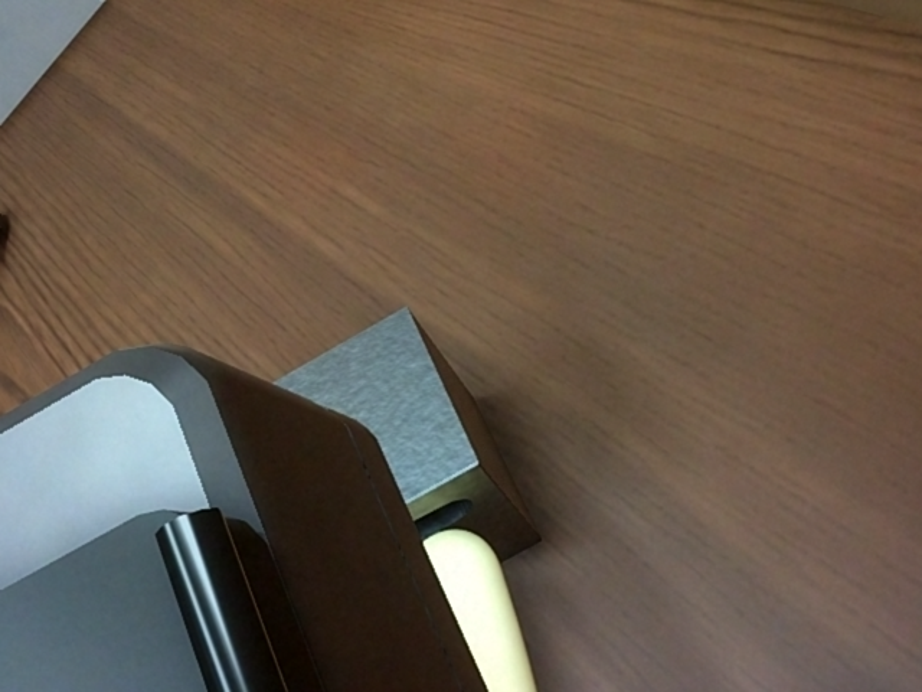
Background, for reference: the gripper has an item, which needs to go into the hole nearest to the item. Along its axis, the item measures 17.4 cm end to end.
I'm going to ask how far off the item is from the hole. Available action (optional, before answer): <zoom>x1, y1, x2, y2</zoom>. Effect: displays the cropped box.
<zoom>260, 422, 530, 692</zoom>
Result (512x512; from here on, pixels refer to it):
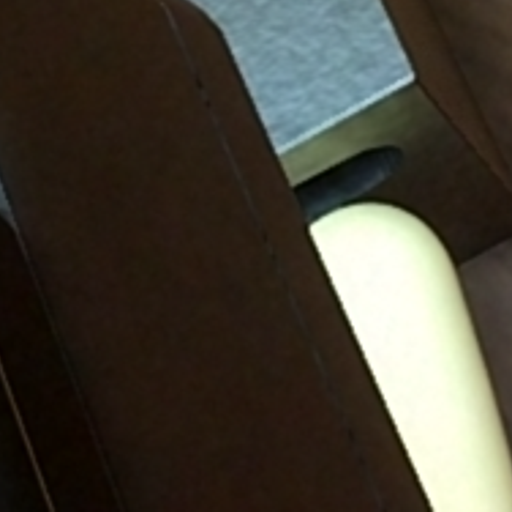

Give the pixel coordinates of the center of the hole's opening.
(312, 199)

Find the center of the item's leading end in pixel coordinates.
(334, 220)

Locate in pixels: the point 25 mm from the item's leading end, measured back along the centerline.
(394, 405)

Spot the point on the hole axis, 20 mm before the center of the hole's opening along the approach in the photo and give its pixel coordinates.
(373, 356)

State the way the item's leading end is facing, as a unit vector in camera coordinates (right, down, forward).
[-0.28, -0.62, 0.73]

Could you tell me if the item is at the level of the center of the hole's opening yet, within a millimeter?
Yes

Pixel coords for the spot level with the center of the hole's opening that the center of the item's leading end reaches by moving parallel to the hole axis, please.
(333, 218)

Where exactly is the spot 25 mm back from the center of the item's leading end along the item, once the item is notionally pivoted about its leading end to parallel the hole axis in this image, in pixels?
(411, 416)

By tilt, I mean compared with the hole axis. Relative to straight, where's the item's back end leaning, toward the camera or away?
It's leaning toward the camera.

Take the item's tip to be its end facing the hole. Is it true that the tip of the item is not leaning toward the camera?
Yes

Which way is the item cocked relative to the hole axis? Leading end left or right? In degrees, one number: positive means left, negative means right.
-3

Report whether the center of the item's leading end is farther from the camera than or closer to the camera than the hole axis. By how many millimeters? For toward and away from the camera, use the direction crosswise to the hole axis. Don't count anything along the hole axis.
Farther, 6.4 mm

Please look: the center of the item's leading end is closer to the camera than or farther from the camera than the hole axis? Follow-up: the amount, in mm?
Farther, 6.4 mm
